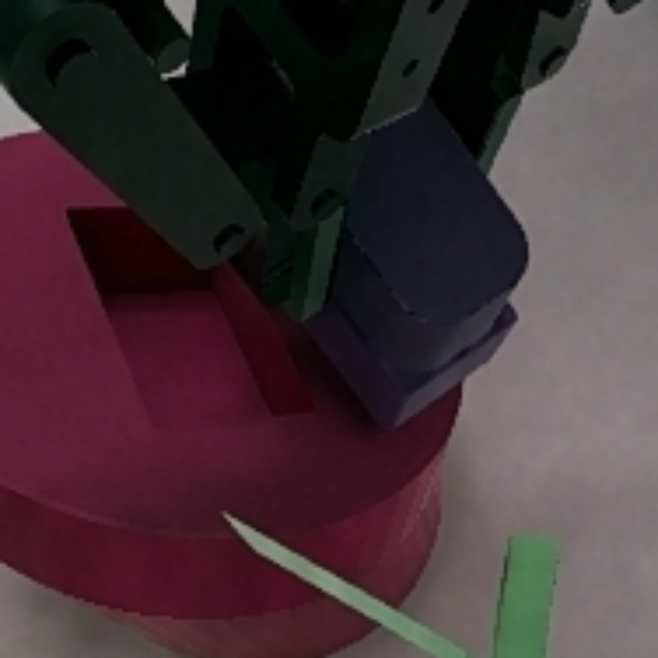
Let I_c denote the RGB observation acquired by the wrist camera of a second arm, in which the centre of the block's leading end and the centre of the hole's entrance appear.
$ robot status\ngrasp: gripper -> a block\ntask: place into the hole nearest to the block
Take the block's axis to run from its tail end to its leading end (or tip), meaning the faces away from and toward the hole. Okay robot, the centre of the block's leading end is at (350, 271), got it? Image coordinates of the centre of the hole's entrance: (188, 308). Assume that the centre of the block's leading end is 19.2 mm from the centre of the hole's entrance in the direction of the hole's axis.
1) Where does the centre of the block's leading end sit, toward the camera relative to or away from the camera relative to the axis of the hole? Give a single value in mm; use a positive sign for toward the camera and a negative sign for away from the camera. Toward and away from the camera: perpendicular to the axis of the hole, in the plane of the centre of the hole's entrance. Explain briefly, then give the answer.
Leading end at (350, 271), hole at (188, 308)
Gap along the axis ≈ 19.2 mm
Pushed straight in, it lands at (336, 344)
Its miss has a component of 3.7 px toward the camera
Scale that way ≈ 3.06 px/mm
Offset = 3.7 / 3.06 = 1.2 mm
Answer: +1.2
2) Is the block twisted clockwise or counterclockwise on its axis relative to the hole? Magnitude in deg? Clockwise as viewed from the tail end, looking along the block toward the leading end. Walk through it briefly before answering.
Across its leading end, its midline runs from (254, 143) to (441, 394)
Matched to the hole, that would run from (304, 126) to (395, 414)
So it's rolled about 21° counterclockwise
Answer: 21 deg counterclockwise
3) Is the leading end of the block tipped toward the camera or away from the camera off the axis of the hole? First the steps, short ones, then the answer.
If it were straight, the block would be seen about 54° from end-on
It's seen about 29° from end-on
Its tail end leans 54 - 29 = 25° toward the camera, so its leading end points away from the camera
Answer: away
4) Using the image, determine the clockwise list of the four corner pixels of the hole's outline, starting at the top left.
(63, 208), (217, 205), (317, 411), (154, 430)
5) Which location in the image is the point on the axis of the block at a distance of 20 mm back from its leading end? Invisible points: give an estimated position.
(366, 218)
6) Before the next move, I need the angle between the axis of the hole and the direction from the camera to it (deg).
50
